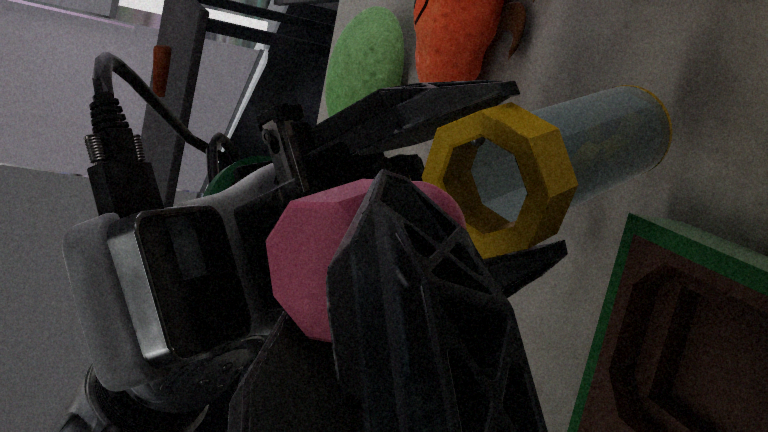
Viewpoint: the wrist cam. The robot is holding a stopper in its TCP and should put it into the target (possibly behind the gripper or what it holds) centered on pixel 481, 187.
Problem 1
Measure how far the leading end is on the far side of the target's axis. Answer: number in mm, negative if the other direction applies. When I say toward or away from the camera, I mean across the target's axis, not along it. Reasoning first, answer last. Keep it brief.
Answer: Leading end at (430, 226), target at (481, 187)
Gap along the axis ≈ 25.3 mm
Pushed straight in, it lands at (494, 199)
Its miss has a component of 7.3 px towards the camera
Scale that way ≈ 3.3 px/mm
Offset = 7.3 / 3.3 = 2.2 mm
Final answer: -2.2
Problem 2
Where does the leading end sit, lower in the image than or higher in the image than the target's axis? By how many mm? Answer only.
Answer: 4.1 mm lower
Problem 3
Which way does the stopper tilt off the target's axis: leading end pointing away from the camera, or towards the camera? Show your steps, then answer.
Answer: If it were straight, the stopper would be seen about 42° from end-on
It's seen about 36° from end-on
Its rear end leans 42 - 36 = 6° towards the camera, so its leading end points away from the camera
Final answer: Away
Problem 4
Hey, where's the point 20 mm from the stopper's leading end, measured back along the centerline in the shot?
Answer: (376, 249)
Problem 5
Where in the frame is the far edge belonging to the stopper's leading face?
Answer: (397, 239)
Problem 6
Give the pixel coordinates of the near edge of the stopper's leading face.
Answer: (465, 212)
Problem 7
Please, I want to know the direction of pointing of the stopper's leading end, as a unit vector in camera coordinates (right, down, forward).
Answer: [0.59, -0.22, 0.78]
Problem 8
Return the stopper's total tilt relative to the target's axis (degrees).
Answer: 6
